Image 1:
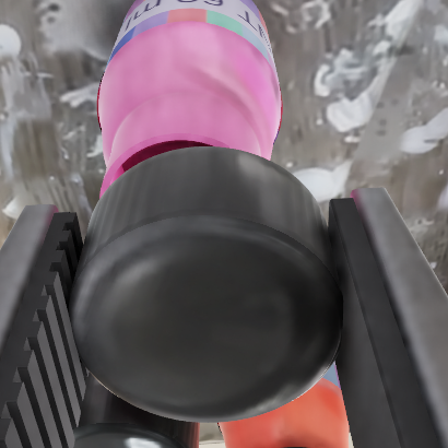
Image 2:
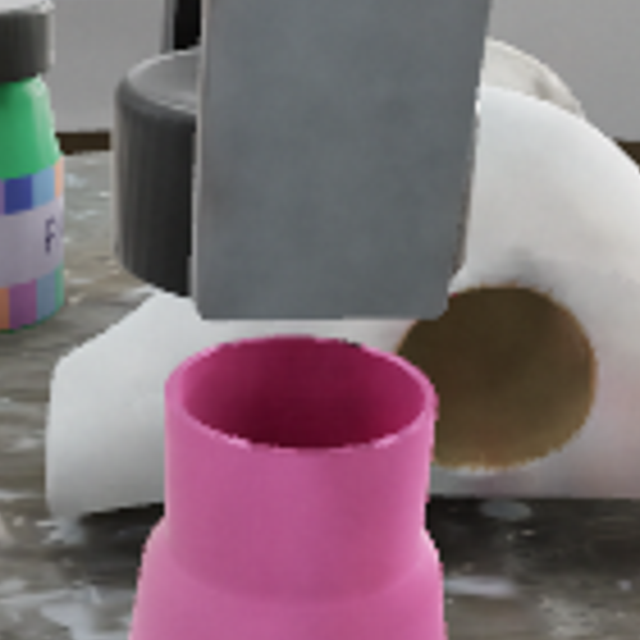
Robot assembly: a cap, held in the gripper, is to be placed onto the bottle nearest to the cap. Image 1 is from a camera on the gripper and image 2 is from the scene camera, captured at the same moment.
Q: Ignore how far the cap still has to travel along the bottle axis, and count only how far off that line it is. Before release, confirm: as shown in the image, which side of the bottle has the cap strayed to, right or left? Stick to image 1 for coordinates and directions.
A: Right
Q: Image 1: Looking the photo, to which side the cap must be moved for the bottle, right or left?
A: Left
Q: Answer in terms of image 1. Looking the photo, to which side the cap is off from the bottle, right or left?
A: Right
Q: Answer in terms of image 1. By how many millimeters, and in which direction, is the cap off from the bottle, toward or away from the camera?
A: 1.8 mm toward the camera
